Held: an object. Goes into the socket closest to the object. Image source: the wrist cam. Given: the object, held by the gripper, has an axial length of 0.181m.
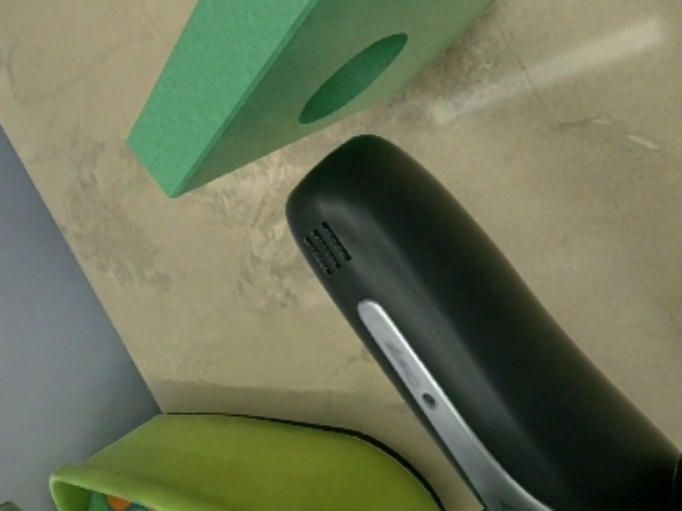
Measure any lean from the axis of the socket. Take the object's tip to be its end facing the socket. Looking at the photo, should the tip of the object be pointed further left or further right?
It should be pointed further right.
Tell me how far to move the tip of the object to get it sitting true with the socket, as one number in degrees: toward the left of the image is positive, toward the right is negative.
-2°
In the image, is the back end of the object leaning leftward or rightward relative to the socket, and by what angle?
Rightward, 2°
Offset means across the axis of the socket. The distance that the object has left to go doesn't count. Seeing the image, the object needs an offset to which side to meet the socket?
The right
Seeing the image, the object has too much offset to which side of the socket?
The left
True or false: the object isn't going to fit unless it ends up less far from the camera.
False
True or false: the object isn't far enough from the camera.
True
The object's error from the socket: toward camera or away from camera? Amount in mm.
Toward camera, 10.3 mm.
